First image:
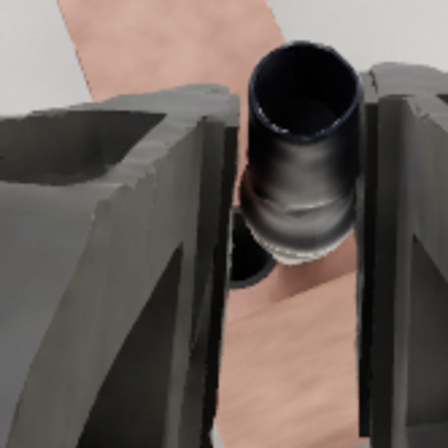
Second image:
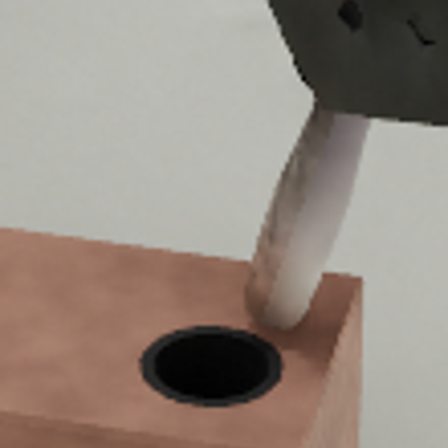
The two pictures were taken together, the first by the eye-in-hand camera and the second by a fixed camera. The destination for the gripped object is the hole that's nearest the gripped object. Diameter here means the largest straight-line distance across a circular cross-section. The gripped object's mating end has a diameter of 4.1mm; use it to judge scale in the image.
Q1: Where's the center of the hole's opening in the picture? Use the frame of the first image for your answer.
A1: (236, 247)
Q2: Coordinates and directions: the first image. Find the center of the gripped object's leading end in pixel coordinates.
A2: (290, 247)
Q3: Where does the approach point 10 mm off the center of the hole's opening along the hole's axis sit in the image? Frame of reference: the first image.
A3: (217, 192)
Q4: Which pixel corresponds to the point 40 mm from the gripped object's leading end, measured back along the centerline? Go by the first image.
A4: (295, 93)
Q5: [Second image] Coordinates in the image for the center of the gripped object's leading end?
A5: (269, 317)
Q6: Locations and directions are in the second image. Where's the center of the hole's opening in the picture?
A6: (211, 365)
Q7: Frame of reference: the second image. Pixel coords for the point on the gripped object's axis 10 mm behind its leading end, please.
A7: (316, 166)
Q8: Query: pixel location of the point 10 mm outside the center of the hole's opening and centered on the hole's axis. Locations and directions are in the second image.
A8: (211, 208)
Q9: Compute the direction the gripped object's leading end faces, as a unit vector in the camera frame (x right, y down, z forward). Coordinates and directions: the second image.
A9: [-0.19, 0.84, 0.50]
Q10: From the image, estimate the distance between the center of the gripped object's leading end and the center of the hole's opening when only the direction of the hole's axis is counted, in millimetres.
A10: 0.8 mm
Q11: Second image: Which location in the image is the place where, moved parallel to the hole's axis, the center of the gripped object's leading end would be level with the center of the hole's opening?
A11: (269, 329)
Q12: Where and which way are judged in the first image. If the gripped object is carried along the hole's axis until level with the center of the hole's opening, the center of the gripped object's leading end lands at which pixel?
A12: (292, 251)
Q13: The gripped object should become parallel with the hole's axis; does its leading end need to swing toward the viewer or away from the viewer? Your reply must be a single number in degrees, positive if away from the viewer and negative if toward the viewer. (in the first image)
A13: -13
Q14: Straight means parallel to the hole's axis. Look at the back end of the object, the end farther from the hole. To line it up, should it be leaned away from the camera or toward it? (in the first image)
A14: Away
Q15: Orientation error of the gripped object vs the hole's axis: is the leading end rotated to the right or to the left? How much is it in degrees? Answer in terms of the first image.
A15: Left, 4 degrees
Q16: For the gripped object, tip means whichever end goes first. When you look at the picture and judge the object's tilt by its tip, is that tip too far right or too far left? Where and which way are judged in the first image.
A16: The tip is too far left.
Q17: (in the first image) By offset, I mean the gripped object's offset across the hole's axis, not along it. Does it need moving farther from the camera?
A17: Yes.
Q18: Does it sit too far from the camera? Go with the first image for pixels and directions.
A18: No.
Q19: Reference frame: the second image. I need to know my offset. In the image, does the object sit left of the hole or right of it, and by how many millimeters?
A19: Right of it, 3.1 mm
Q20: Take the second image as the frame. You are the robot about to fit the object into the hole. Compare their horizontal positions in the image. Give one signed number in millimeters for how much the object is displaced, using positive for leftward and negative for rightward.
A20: -3.1 mm
